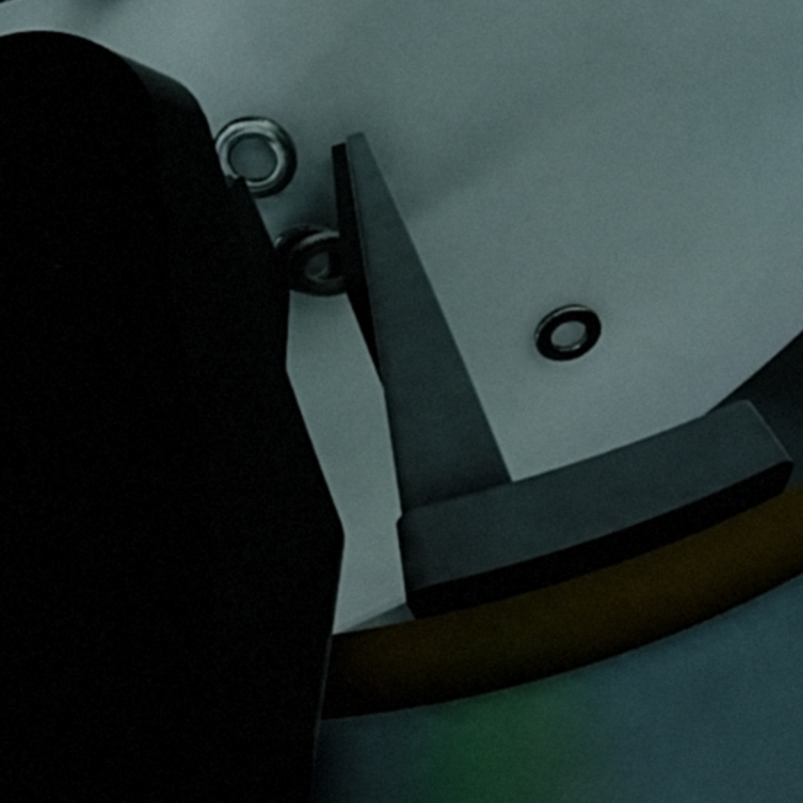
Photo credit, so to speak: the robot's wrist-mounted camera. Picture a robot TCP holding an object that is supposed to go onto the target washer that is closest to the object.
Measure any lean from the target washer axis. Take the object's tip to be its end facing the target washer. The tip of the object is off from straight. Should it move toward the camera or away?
away
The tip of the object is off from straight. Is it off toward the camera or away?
toward
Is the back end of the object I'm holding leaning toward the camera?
No.
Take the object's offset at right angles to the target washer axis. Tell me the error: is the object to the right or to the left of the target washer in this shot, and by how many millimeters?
To the right, 5 millimeters
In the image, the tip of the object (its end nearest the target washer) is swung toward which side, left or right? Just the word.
left
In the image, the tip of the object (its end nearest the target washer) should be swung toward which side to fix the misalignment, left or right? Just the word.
right
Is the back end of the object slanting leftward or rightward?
It slants rightward.
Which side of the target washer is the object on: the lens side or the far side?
the lens side
